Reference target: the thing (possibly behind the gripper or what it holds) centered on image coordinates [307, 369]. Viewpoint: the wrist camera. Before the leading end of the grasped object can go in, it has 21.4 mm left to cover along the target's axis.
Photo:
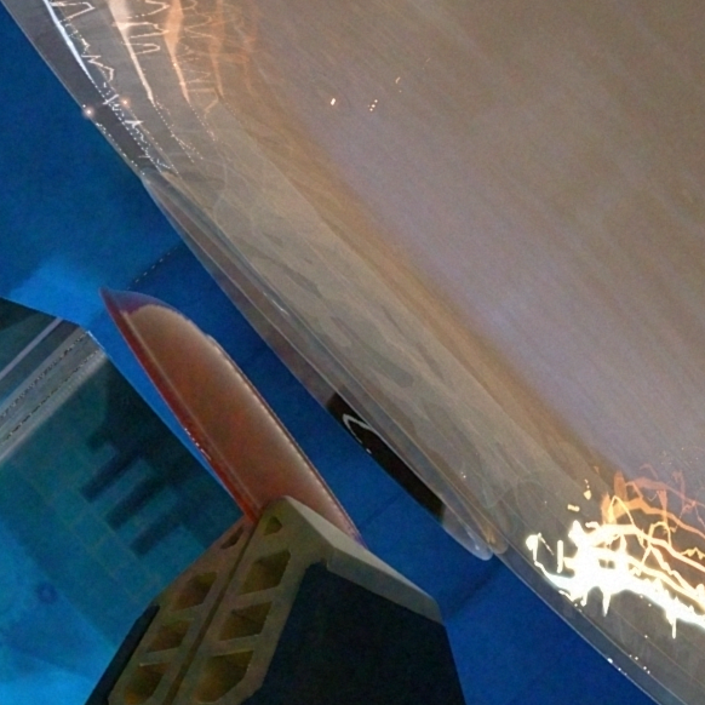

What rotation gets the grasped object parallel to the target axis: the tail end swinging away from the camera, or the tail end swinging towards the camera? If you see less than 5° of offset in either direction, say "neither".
Away
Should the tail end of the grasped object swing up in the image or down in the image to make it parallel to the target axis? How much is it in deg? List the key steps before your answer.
Leading end at (284, 446)
10 mm back along its center line: (260, 464)
If it were straight, that would be at (262, 467)
The difference has a component of 3.2 px up in the image
At about 3.07 px/mm, that's 3.2 / 3.07 = 1.0 mm
Its tail end leans asin(1.0 / 10) = 6° that way, so its leading end points down in the image
Answer: 6° down
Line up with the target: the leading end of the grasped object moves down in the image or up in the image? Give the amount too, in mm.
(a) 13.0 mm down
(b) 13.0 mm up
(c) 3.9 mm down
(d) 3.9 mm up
b
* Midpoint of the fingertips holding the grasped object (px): (298, 501)
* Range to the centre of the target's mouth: 19.1 cm
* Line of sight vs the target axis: 86°
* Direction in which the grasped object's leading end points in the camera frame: [0.80, -0.58, 0.18]
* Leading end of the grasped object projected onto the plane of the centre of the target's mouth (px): (333, 402)
